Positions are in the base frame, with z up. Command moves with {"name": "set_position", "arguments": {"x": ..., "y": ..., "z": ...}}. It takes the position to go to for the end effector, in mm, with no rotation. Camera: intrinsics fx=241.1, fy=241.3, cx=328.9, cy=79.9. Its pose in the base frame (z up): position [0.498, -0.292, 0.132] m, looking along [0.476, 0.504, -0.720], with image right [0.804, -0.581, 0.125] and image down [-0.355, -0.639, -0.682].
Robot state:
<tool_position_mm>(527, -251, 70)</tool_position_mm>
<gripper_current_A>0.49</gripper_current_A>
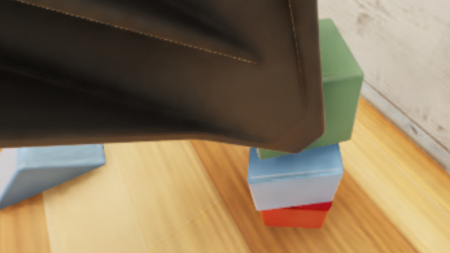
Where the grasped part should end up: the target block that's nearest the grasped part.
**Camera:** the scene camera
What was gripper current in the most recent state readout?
0.49 A
